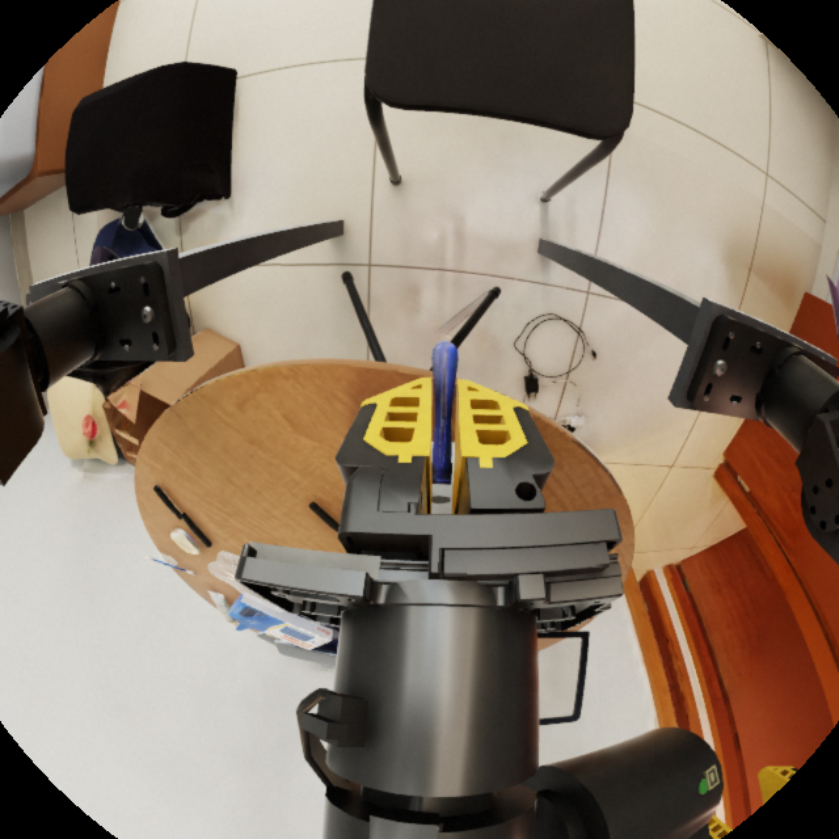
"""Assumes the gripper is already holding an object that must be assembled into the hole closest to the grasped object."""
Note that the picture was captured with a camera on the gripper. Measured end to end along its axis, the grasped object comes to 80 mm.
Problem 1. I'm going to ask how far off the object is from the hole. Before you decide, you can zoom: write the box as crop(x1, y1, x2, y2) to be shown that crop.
crop(350, 390, 490, 530)
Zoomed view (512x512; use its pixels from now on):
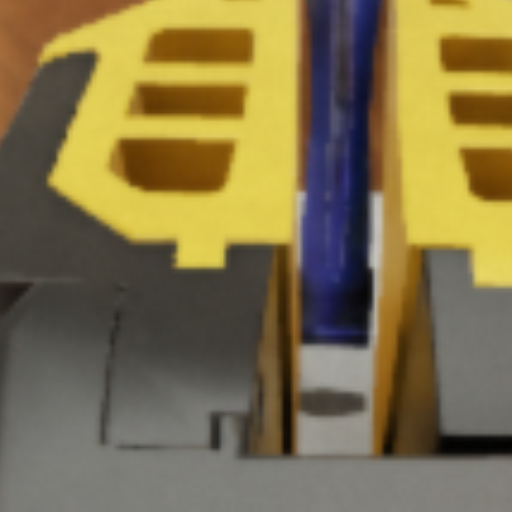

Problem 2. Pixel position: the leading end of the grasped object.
(332, 340)

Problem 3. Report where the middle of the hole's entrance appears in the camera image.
(325, 403)

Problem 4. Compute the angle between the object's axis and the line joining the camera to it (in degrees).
44°

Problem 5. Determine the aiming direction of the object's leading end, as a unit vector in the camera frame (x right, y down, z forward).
[0.01, 0.81, 0.58]

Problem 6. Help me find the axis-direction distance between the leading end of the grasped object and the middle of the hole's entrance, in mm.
13.5 mm

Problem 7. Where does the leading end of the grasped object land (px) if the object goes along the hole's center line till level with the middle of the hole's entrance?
(328, 403)

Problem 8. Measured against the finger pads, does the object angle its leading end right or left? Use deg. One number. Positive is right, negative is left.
0

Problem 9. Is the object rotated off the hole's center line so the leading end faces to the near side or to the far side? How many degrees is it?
far side, 2°
